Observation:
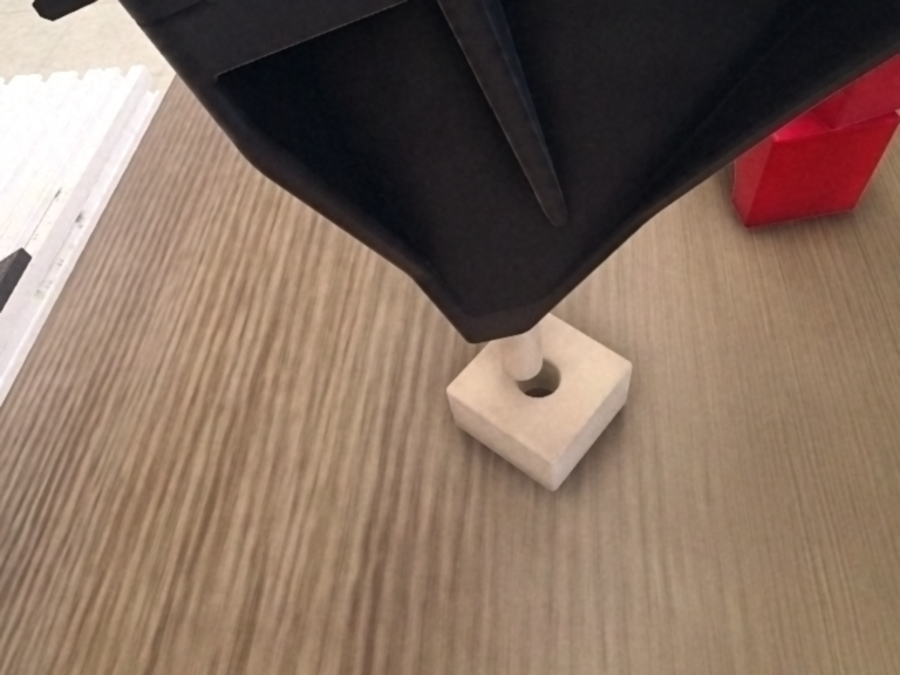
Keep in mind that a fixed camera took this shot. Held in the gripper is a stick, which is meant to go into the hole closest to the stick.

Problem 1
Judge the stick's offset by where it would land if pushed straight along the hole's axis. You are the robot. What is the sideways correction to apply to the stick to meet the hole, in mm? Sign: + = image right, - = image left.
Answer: +3.3 mm
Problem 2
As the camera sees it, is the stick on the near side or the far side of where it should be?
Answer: the far side
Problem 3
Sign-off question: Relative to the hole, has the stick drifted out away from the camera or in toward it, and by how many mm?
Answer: Out away from the camera, 2.6 mm
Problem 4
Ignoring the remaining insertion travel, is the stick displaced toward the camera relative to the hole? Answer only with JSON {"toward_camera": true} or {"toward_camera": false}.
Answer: {"toward_camera": false}
